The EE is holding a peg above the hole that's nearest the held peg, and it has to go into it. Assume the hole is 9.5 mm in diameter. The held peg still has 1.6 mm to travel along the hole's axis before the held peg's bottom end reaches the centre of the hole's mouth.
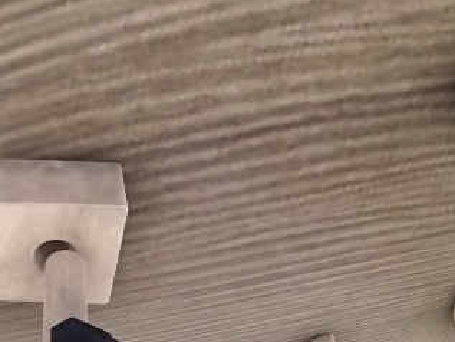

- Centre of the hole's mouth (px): [56, 257]
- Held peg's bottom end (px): [65, 262]
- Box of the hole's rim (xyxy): [34, 241, 77, 273]
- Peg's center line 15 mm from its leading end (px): [65, 316]
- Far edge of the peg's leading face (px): [65, 275]
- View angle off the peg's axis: 48°
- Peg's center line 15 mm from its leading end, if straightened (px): [66, 313]
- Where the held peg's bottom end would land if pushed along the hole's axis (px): [65, 257]
